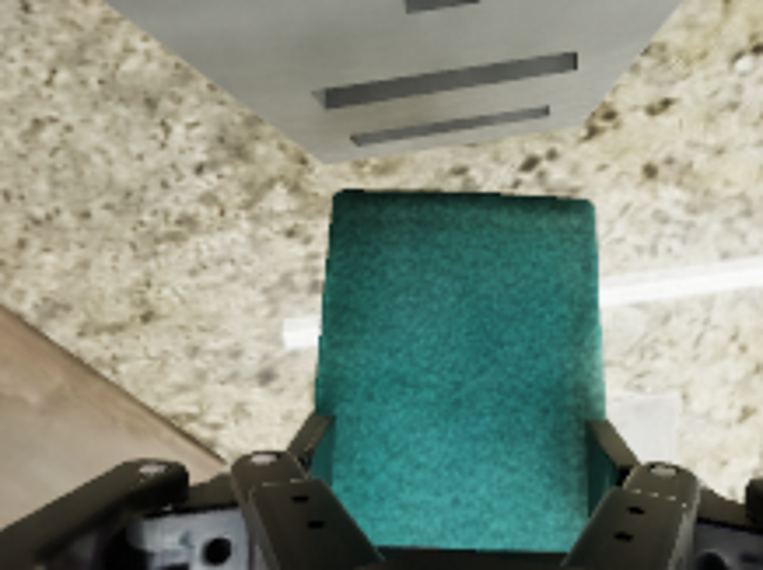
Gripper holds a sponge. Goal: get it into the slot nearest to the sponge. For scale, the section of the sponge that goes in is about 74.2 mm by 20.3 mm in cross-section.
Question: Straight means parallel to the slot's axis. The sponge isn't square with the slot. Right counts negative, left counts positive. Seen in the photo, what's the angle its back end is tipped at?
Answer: 9°

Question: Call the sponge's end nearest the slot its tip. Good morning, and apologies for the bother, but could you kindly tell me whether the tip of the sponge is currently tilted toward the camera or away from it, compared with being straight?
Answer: Away

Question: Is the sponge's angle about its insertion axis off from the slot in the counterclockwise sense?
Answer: No.

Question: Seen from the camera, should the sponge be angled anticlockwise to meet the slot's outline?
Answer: Yes
